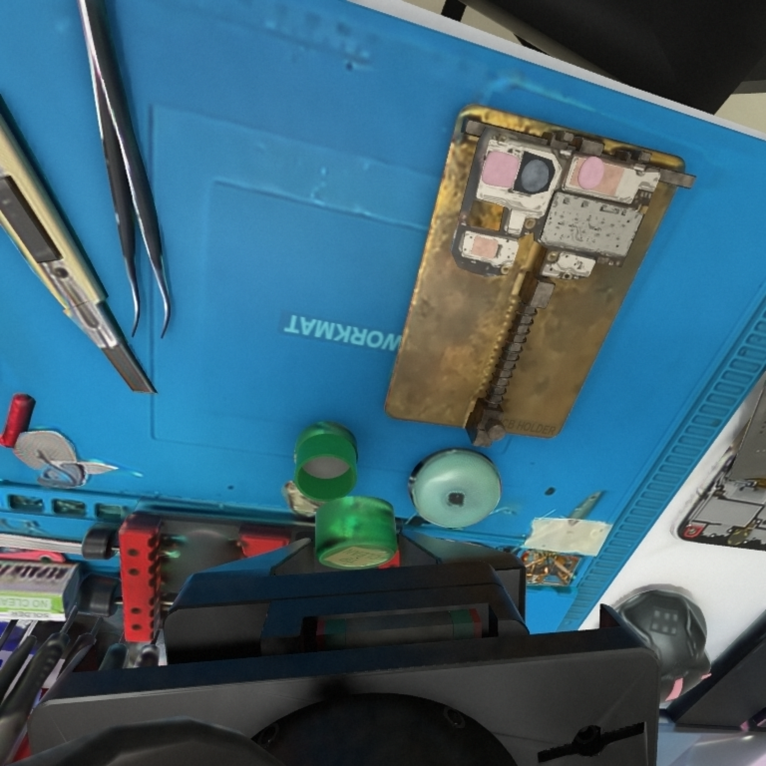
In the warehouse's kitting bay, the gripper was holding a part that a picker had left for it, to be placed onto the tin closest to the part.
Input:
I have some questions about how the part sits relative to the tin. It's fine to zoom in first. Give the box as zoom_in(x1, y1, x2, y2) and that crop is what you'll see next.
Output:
zoom_in(280, 370, 500, 590)
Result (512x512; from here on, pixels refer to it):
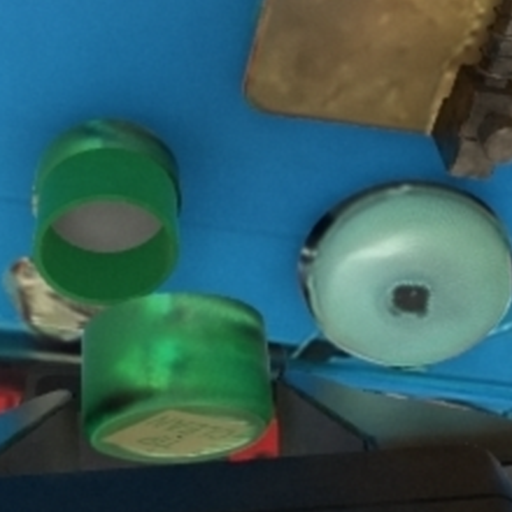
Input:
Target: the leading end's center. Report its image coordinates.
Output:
(174, 332)
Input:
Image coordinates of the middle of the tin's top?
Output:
(106, 252)
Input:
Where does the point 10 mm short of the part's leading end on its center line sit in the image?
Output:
(177, 392)
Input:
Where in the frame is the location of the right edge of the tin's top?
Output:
(180, 249)
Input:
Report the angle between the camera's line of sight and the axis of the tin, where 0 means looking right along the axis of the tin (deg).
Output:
41°
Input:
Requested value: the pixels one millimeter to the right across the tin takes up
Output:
5.6
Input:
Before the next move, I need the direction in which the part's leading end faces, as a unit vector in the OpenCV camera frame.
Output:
[-0.08, -0.78, 0.62]
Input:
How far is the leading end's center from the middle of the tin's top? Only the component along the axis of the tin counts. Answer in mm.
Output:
21 mm
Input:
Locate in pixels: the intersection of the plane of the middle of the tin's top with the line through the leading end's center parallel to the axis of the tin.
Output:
(170, 247)
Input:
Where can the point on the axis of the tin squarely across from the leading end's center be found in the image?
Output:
(104, 338)
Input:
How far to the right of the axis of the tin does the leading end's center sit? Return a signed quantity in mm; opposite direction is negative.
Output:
11
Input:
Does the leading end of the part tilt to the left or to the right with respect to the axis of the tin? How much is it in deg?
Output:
left, 1°
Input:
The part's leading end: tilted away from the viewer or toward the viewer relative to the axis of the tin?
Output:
toward
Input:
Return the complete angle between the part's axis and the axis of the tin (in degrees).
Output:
21°
